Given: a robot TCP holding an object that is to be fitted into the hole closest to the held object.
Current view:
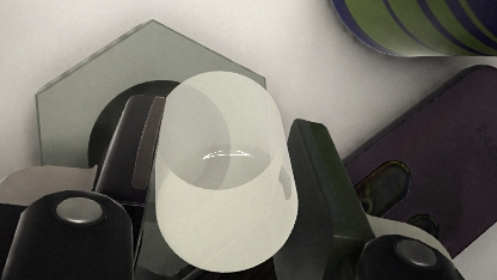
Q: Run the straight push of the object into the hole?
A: No. Swing the object's tail end 12° to the right and 12° toward the top of the picture, pivoting on its leading end. Shift the object 11 mm to the left and 4 mm toward the bottom of the picture. Then guide it straight in.

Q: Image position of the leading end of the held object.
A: (219, 132)

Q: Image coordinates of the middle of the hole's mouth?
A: (162, 151)

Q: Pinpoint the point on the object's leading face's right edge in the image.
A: (281, 134)

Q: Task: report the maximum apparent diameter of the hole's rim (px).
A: 146 px

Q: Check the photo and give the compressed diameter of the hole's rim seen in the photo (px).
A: 139 px

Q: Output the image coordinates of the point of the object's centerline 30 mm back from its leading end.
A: (226, 196)

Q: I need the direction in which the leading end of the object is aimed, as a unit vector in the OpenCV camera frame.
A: [-0.10, -0.28, 0.95]

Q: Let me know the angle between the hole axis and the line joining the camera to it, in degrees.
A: 13°

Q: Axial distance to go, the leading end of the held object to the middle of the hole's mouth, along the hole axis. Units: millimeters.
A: Hard to tell from nearly end-on: about 4 to 17 mm. A side view would settle it.

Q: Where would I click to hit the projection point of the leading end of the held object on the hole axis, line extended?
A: (166, 156)

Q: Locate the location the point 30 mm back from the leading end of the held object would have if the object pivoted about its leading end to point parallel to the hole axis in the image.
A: (265, 155)

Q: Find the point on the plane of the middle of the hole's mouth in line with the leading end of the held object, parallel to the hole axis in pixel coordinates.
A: (212, 129)
